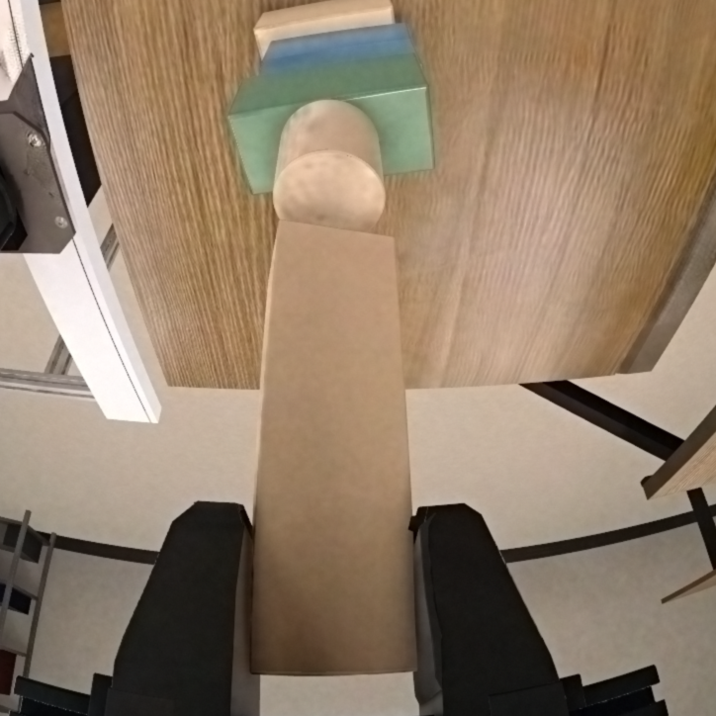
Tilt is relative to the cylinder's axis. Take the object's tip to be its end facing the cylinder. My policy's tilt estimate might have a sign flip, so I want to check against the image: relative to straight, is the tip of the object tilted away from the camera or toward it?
The tip is tilted toward the camera.
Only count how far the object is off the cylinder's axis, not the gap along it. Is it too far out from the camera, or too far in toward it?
Too far out from the camera, 6.6 mm.
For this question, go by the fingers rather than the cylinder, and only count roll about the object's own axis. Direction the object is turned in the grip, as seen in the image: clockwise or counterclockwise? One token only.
clockwise
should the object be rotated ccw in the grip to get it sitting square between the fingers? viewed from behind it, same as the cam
yes
